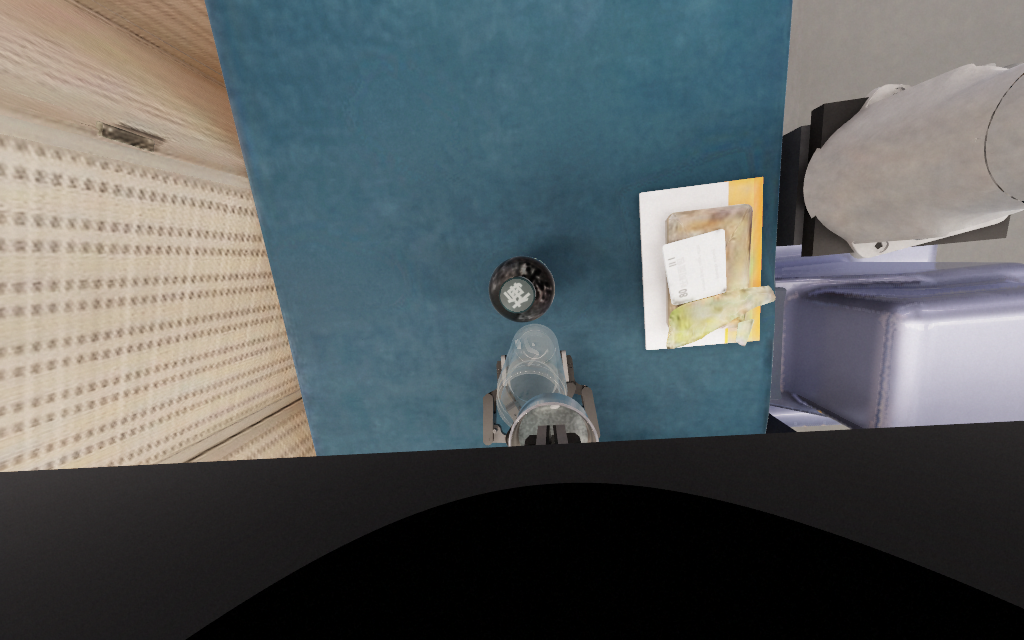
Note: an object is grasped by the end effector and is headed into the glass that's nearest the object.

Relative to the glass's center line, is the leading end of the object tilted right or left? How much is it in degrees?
1 degree right
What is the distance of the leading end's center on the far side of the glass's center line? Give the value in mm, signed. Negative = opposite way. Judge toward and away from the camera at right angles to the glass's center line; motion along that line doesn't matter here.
-18
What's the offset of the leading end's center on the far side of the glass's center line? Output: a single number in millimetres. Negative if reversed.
-18
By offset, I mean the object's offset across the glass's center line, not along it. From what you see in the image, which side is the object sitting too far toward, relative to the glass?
The right
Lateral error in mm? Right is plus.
16 mm
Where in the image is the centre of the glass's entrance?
(530, 402)
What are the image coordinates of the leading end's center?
(552, 429)
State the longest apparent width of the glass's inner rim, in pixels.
62
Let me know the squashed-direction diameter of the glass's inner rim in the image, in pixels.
56
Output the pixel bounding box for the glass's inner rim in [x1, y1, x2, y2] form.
[500, 374, 561, 430]
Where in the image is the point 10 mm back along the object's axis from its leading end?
(552, 436)
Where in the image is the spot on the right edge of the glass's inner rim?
(562, 404)
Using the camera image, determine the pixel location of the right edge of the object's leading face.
(590, 431)
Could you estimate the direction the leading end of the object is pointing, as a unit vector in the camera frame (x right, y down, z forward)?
[0.11, -0.09, 0.99]
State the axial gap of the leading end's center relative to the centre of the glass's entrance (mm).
71
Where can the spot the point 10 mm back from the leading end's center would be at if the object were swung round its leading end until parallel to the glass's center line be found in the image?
(552, 438)
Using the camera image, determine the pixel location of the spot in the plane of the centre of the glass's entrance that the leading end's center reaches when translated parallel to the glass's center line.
(549, 384)
